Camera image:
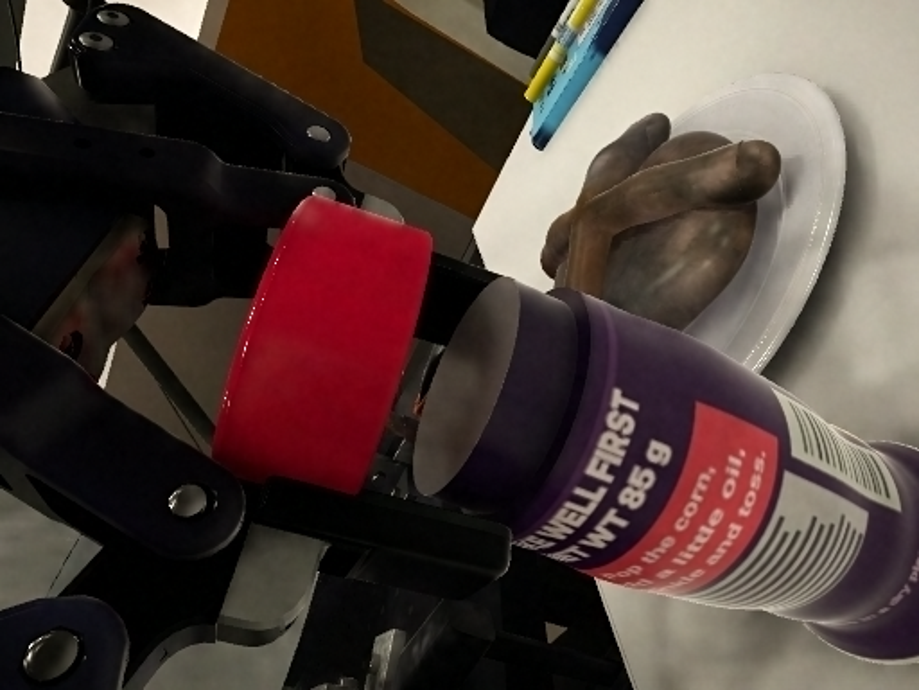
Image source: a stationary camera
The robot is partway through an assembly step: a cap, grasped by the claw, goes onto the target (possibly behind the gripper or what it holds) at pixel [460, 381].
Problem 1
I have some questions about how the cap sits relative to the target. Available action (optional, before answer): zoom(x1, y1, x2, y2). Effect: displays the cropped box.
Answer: zoom(80, 60, 570, 550)
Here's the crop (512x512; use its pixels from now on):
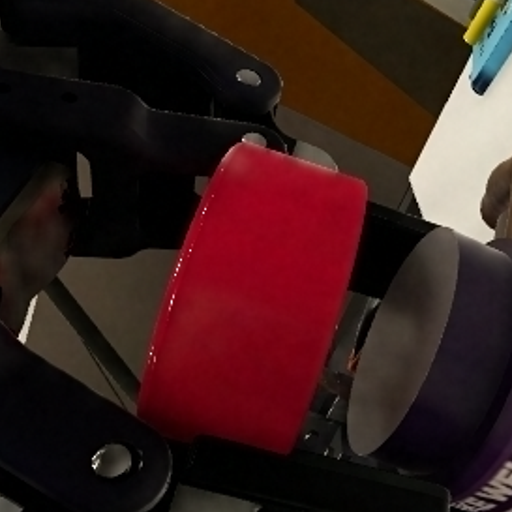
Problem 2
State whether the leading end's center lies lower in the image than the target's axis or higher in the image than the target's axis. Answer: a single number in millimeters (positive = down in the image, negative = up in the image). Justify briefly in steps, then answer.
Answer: Leading end at [316, 325], target at [396, 336]
Gap along the axis ≈ 13.8 mm
Pushed straight on, it lands at [390, 354]
Its miss has a component of 19.0 px down in the image
Scale that way ≈ 5.73 px/mm
Offset = 19.0 / 5.73 = 3.3 mm
Final answer: +3.3
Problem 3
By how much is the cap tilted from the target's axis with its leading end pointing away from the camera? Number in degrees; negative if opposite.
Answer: -3
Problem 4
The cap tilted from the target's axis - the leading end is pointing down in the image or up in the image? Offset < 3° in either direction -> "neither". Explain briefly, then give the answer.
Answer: Leading end at [316, 325]
20 mm back along its center line: [197, 290]
If it were straight, that would be at [200, 280]
The difference has a component of 9.9 px down in the image
At about 6.28 px/mm, that's 9.9 / 6.28 = 1.6 mm
Its rear end leans asin(1.6 / 20) = 5° that way, so its leading end points up in the image
Final answer: up
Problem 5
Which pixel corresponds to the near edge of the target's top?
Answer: [437, 349]
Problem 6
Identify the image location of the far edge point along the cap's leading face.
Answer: [306, 319]
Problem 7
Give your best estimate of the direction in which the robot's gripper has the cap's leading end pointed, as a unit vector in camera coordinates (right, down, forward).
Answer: [0.93, 0.30, 0.21]
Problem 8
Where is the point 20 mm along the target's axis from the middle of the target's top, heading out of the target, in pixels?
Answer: [289, 293]
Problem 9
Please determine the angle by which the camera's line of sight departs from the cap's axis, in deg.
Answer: 85
